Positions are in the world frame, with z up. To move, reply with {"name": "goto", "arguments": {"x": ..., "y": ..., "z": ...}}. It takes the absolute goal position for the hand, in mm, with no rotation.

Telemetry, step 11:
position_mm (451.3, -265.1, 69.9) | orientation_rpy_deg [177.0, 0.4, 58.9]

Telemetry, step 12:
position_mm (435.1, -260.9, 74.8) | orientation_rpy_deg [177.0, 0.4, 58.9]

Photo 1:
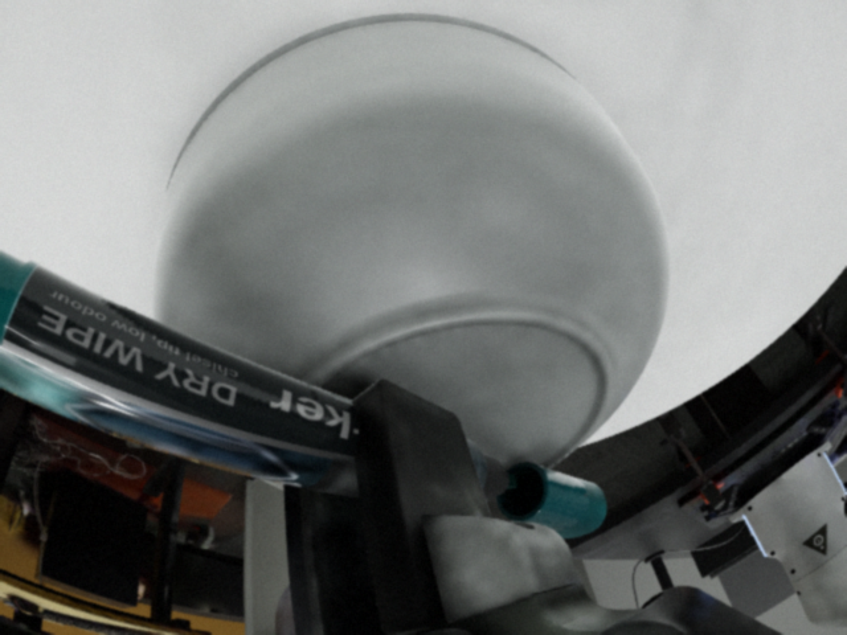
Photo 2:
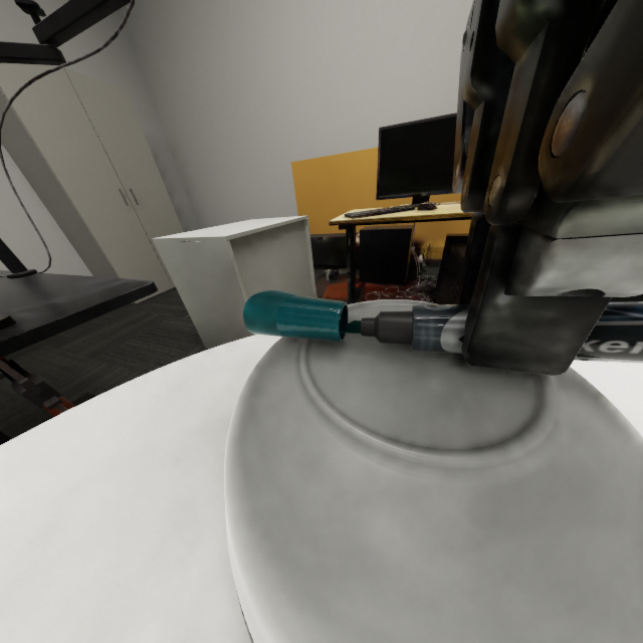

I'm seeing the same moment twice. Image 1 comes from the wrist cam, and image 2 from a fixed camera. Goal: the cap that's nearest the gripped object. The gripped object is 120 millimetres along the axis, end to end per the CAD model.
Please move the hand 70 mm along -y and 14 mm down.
{"name": "goto", "arguments": {"x": 435.1, "y": -330.9, "z": 60.8}}
